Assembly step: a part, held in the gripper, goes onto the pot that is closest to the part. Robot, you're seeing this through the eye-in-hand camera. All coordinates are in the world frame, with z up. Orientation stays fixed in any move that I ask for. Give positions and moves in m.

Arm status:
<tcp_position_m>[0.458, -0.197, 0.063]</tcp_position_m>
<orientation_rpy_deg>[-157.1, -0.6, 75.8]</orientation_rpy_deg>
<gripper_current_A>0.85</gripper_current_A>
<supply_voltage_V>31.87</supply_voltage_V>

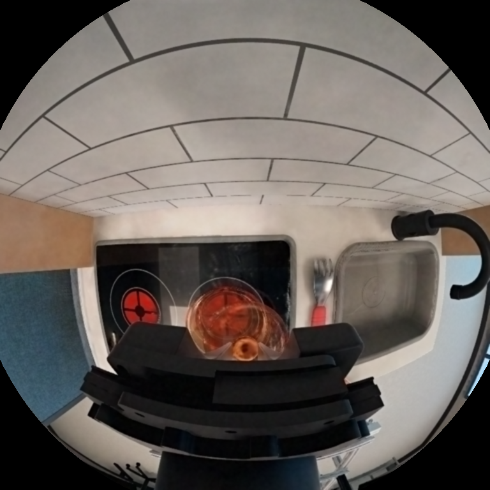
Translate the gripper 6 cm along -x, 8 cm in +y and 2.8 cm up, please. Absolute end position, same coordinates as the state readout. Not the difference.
[0.398, -0.117, 0.091]
